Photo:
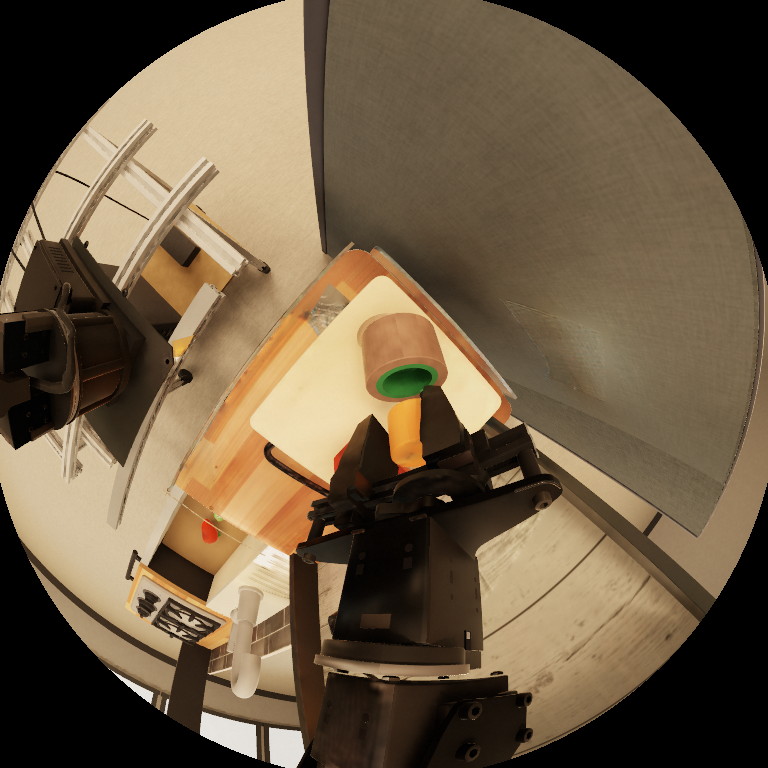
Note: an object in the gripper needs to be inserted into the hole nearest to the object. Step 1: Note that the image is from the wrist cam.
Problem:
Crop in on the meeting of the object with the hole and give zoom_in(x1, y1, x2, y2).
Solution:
zoom_in(340, 340, 470, 470)
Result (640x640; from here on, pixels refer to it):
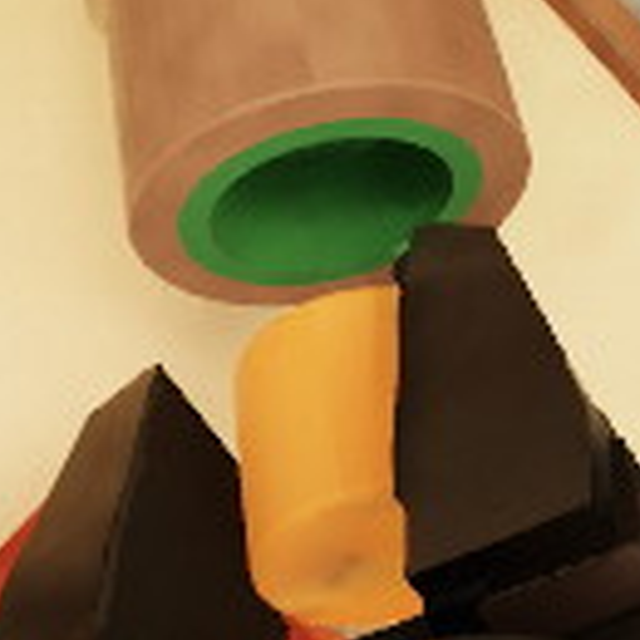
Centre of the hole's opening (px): [332, 209]
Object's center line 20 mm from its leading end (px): [385, 523]
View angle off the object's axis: 52 degrees
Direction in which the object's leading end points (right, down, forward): [-0.08, -0.70, 0.71]
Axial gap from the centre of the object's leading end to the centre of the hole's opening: 18.2 mm
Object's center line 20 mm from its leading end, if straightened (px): [391, 541]
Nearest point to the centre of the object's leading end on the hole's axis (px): [362, 354]
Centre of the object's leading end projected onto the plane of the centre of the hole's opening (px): [327, 222]
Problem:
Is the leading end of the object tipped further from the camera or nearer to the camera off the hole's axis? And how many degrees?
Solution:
Further, 14 degrees
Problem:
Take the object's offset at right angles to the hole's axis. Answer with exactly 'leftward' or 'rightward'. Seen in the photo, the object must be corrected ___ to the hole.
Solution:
rightward
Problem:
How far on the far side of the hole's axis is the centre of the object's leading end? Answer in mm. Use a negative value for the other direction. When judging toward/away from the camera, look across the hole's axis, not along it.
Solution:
2.6
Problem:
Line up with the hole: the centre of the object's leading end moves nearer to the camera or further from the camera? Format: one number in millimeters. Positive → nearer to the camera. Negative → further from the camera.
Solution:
2.6
